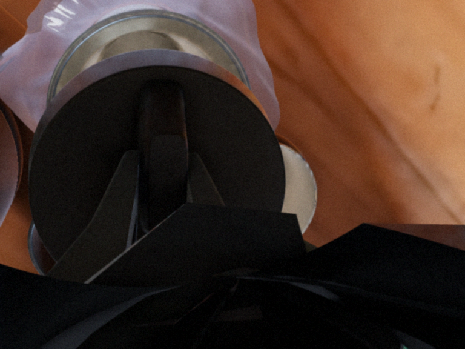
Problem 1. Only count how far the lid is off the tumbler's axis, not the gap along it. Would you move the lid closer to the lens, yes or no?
Yes
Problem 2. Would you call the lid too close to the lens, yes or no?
No
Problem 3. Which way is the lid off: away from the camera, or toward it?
away
